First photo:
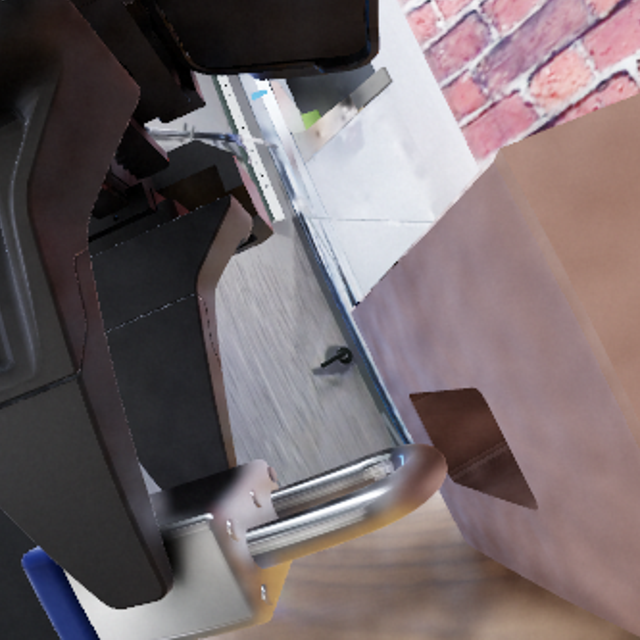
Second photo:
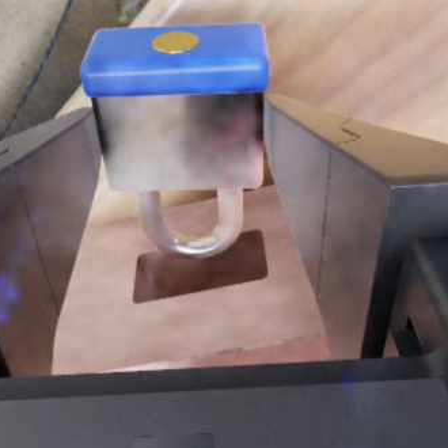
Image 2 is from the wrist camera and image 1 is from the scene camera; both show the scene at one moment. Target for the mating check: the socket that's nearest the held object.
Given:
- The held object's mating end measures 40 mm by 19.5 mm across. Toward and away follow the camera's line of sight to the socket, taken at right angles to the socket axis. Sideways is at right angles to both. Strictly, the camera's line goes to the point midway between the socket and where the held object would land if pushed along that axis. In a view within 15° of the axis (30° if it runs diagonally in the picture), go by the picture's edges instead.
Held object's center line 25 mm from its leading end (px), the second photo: (188, 192)
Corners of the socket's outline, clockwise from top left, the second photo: (137, 254), (261, 228), (268, 278), (131, 305)
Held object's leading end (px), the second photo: (194, 255)
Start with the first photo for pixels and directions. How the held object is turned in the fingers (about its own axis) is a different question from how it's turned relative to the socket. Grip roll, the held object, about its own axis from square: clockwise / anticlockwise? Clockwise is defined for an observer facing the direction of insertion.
Clockwise
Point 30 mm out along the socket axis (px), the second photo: (169, 191)
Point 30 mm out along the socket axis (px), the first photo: (305, 523)
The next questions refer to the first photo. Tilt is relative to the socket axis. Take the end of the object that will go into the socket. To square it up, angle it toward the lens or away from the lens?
Away from the lens
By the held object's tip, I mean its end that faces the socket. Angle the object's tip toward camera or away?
away
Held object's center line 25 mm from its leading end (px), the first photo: (310, 511)
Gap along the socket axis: 4.0 mm
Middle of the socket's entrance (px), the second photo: (198, 265)
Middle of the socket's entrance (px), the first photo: (462, 444)
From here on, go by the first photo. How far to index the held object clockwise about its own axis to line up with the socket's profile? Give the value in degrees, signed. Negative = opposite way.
-3
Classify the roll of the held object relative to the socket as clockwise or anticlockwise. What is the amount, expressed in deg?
3 deg clockwise
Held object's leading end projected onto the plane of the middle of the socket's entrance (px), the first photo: (464, 447)
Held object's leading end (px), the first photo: (444, 458)
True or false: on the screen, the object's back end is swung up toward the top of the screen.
True
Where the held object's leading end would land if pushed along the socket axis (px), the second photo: (197, 264)
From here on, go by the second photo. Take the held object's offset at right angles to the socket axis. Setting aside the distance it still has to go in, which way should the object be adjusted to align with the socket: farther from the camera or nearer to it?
Nearer
